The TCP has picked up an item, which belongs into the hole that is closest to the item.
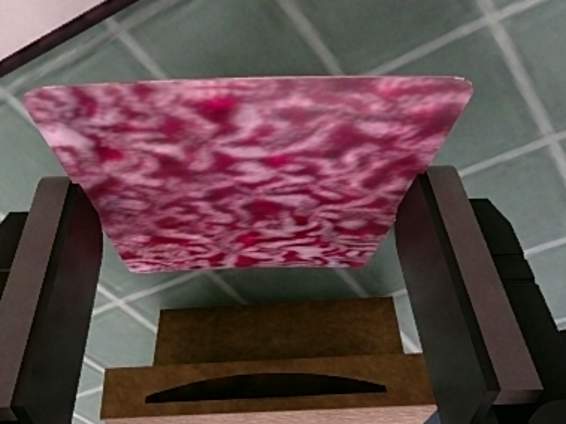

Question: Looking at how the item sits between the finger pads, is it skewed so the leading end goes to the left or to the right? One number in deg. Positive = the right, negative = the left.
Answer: 0
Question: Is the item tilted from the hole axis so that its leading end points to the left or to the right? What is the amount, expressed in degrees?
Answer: left, 7°
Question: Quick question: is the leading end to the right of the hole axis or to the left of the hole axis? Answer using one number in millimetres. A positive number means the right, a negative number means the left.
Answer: -0.9
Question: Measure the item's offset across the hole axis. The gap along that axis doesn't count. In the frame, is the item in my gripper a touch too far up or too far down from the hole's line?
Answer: up
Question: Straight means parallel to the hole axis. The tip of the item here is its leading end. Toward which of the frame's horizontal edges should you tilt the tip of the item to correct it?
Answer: Toward the bottom edge
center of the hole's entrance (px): (263, 385)
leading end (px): (248, 268)
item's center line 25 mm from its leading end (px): (248, 236)
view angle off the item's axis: 14°
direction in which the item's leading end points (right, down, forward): [0.00, 0.55, 0.83]
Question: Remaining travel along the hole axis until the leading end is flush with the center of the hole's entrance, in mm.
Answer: Can't tell exactly when looking along the axis: about 14 to 32 mm. A side view would help.
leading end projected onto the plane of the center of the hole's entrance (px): (258, 298)
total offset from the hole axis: 21.4 mm
